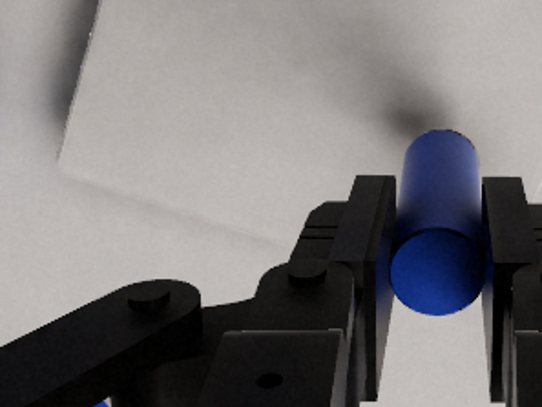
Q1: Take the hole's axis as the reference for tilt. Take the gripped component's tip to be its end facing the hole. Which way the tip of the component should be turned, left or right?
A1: It should be turned to the left.
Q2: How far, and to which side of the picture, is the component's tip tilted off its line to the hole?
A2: 2° to the right
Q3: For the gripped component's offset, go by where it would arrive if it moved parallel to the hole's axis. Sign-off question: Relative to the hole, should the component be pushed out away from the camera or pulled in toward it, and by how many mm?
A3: Out away from the camera, 4 mm
